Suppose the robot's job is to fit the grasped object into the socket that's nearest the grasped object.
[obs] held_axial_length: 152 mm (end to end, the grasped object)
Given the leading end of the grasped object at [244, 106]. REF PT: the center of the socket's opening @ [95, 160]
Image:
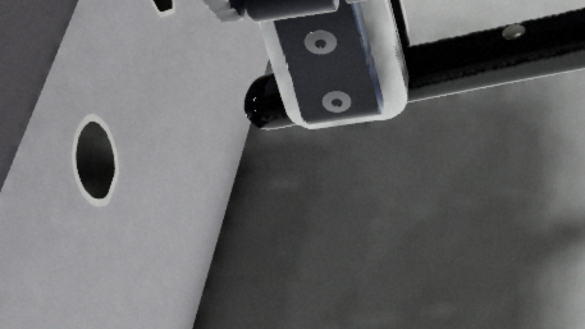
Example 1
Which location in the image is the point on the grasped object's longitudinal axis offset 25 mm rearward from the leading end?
[373, 80]

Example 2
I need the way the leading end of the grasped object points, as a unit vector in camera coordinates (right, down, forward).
[-0.94, 0.18, 0.29]

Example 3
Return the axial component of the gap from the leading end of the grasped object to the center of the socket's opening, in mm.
34.5

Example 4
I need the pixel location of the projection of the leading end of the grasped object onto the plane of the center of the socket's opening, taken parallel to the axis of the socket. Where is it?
[88, 145]

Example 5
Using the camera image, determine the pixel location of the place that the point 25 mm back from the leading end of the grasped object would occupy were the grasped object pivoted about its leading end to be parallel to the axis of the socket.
[365, 76]

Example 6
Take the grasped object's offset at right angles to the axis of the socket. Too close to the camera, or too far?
Too close.

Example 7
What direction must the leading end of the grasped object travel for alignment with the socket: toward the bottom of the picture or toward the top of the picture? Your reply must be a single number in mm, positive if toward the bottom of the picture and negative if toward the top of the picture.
3.2

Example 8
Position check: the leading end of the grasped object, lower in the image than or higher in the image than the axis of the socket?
Higher

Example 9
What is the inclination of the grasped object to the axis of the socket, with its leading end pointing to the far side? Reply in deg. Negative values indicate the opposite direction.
-10

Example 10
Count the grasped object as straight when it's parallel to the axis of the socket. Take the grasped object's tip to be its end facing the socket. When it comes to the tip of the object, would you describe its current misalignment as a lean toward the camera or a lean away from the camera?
Toward

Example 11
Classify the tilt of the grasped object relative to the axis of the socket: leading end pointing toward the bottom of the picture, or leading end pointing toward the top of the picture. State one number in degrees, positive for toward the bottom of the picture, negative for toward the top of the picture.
-2
